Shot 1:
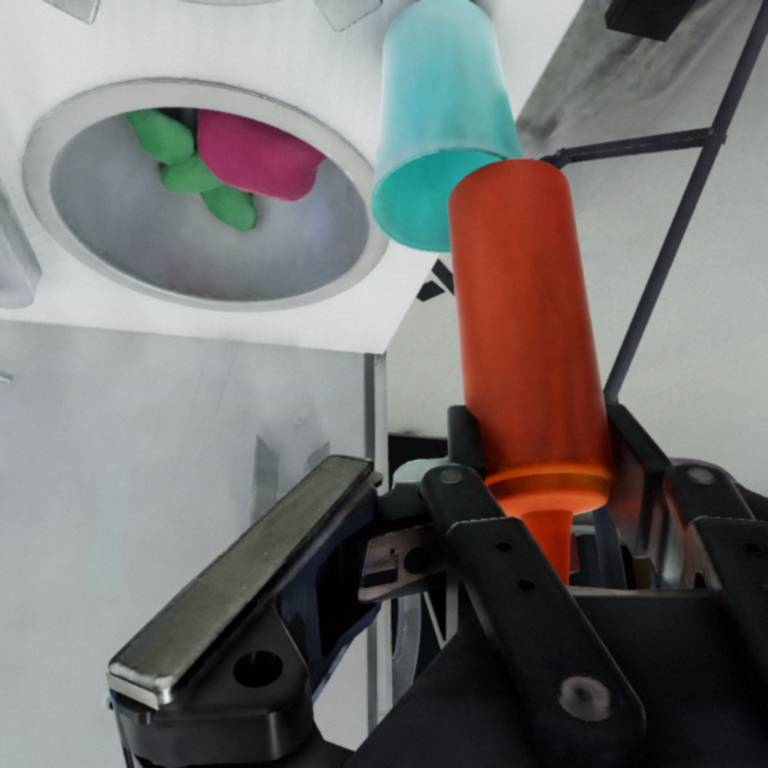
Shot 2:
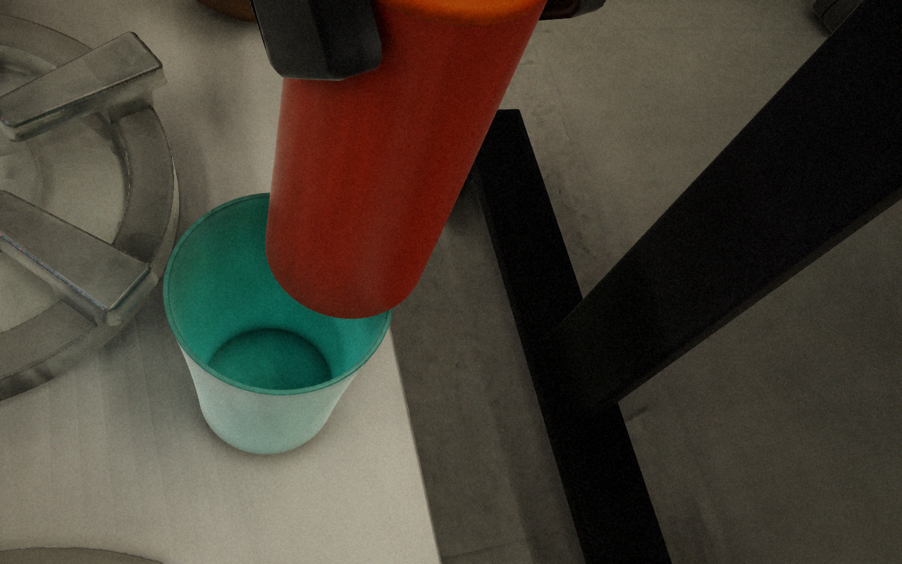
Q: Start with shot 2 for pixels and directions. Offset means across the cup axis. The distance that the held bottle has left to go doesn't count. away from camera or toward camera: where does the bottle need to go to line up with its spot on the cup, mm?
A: toward camera, 12.2 mm

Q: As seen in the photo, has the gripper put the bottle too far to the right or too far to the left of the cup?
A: It has put it too far to the right.
